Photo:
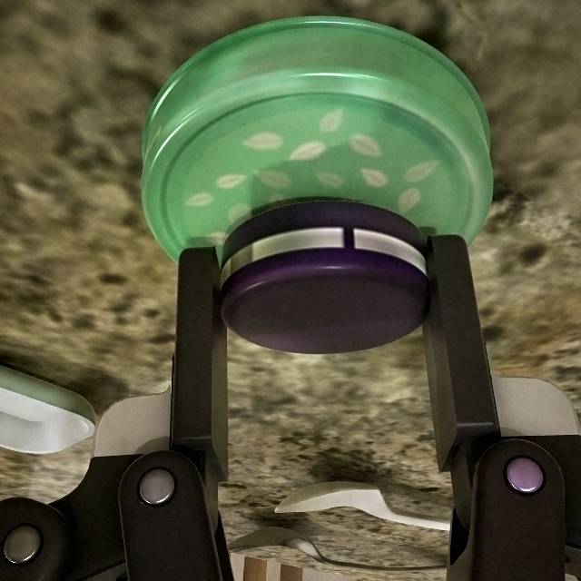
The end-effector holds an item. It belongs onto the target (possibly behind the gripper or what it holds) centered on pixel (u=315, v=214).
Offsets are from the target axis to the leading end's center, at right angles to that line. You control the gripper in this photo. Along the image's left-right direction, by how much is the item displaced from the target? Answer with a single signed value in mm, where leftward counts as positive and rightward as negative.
-1.3 mm
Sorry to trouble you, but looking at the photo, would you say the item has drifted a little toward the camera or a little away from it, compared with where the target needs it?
away
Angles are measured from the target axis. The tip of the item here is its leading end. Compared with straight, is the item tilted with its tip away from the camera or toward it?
It's tilted with its tip toward the camera.
